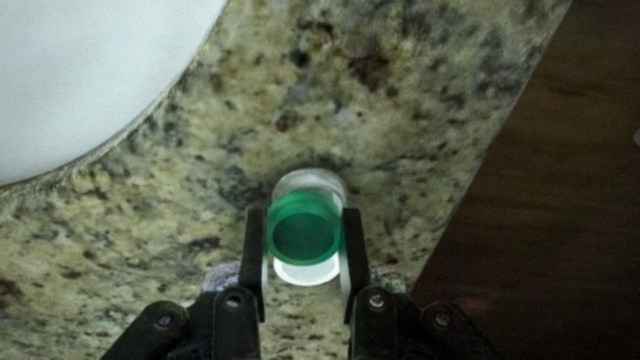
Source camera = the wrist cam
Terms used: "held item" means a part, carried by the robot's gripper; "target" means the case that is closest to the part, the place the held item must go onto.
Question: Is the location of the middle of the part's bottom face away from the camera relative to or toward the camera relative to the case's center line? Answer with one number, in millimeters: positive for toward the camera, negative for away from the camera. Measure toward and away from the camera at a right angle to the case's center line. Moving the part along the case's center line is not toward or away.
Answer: -1.1
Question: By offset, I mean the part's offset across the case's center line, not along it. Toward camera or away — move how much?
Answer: 1.1 mm toward the camera.
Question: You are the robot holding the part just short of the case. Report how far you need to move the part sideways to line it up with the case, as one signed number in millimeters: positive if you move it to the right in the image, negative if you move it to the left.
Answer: +3.7 mm
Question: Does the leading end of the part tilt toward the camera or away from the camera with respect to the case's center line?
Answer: Away
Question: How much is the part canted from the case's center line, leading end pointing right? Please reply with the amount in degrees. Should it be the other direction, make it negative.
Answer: 1
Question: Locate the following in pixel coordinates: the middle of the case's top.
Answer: x=311, y=209
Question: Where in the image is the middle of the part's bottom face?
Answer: x=303, y=222
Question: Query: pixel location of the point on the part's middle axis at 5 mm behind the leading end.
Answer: x=303, y=230
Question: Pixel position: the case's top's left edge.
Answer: x=278, y=211
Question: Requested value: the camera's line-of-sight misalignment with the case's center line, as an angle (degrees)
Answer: 45 deg
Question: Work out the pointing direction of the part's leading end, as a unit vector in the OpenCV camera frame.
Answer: [-0.04, -0.54, 0.84]
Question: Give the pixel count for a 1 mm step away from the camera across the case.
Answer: 1.8
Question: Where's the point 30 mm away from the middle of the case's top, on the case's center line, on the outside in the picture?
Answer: x=315, y=269
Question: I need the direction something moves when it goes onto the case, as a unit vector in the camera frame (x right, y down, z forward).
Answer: [-0.05, -0.66, 0.75]
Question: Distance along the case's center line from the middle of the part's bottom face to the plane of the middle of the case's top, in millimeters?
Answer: 5.9 mm
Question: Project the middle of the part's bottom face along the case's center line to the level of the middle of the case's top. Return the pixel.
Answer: x=302, y=212
